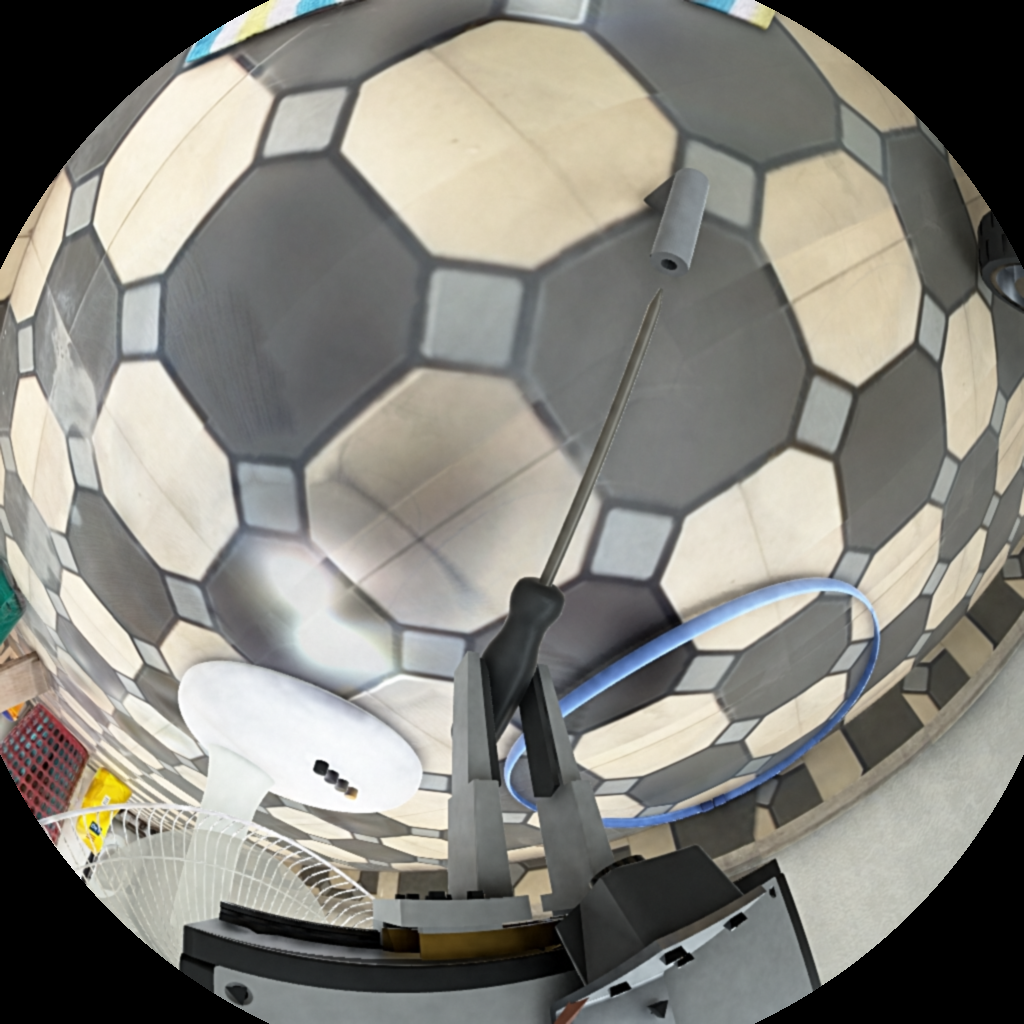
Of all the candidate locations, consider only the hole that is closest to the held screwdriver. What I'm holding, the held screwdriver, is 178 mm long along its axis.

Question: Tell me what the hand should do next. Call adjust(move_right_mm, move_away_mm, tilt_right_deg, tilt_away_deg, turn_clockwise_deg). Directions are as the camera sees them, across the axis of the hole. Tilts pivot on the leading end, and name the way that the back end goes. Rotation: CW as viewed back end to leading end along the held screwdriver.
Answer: adjust(0.1, -5.2, 1, -2, 0)
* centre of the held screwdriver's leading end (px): (661,289)
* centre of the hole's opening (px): (668,264)
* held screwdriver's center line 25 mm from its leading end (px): (639,350)
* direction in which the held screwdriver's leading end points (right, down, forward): [0.37, -0.92, -0.12]
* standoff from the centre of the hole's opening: 8 mm
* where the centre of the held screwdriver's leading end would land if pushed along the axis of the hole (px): (666,272)
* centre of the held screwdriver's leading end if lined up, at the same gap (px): (663,281)
